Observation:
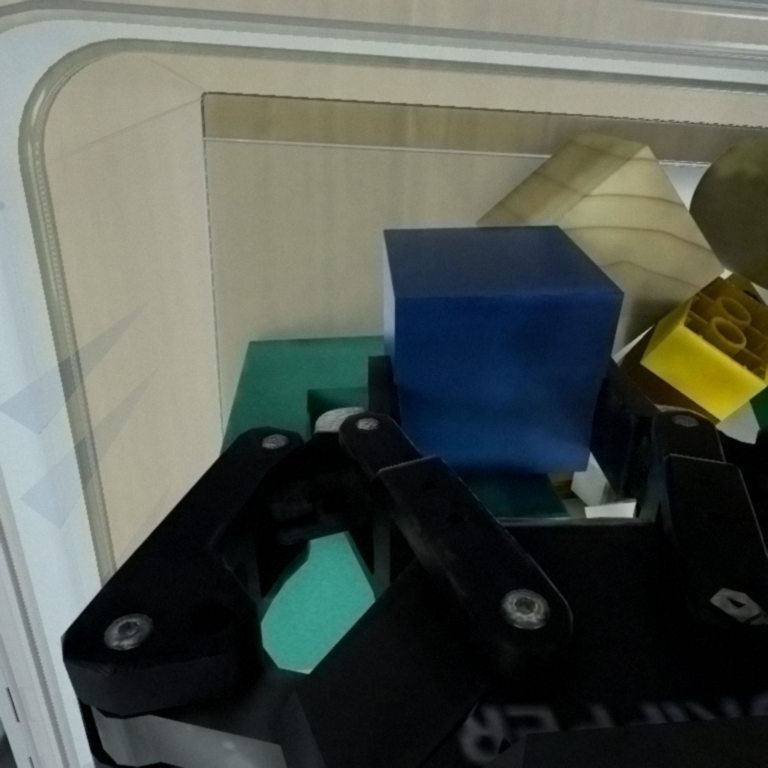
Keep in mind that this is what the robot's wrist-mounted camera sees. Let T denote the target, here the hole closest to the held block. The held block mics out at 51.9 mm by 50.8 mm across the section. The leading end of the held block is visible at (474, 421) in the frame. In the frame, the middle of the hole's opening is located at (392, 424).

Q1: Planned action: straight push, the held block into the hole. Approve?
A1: No. Tilt the held block's back end 4 degrees away from the camera, pivoting on its leading end. Roll it 2 degrees counterclockwise, as seen from its back end. Move the held block 24.8 mm left. Then slide it straight in.

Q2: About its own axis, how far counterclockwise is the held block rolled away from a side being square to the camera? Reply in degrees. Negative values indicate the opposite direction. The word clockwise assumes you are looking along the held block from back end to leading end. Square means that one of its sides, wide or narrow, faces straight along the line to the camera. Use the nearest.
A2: 13

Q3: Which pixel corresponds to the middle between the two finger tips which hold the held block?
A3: (484, 383)

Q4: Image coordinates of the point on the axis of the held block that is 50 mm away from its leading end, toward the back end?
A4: (487, 264)

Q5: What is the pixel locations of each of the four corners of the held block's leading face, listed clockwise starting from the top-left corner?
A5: (384, 381), (536, 375), (586, 472), (394, 480)

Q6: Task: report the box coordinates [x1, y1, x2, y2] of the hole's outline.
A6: [303, 381, 499, 480]

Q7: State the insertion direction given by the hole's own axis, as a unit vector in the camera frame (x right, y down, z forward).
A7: [0.01, 0.89, 0.46]

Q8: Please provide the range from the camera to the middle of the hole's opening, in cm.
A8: 18.8 cm

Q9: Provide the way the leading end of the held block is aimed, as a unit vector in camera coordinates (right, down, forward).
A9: [0.01, 0.85, 0.52]

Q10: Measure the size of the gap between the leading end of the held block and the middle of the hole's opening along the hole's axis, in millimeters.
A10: 2.2 mm

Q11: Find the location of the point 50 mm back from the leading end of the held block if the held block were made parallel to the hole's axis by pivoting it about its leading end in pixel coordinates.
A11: (485, 259)

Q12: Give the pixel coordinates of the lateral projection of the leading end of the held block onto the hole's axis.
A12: (392, 418)

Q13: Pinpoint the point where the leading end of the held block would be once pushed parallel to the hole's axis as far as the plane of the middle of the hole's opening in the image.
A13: (473, 427)
